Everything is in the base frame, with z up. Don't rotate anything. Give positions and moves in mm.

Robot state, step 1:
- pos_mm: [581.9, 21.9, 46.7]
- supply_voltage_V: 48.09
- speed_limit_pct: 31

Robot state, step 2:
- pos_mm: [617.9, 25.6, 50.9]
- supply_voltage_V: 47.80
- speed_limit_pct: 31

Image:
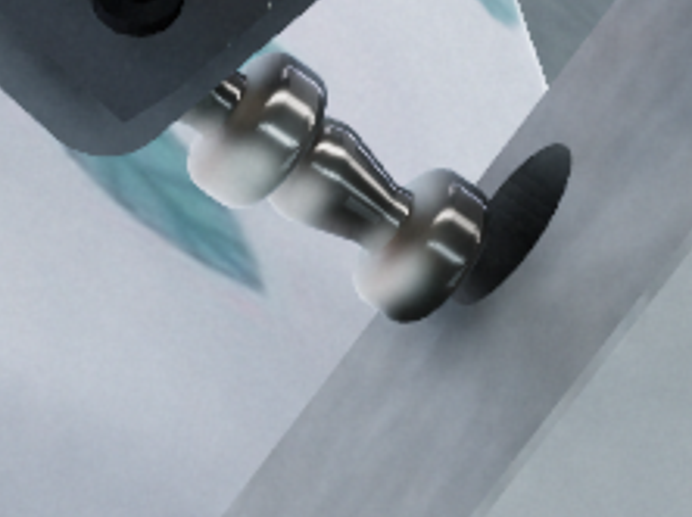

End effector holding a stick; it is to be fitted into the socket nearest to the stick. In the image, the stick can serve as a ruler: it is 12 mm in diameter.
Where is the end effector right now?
[617.9, 25.6, 50.9]
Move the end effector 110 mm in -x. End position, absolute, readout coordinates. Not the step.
[507.9, 25.6, 50.9]
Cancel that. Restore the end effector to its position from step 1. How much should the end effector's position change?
[-36.0, -3.7, -4.2]
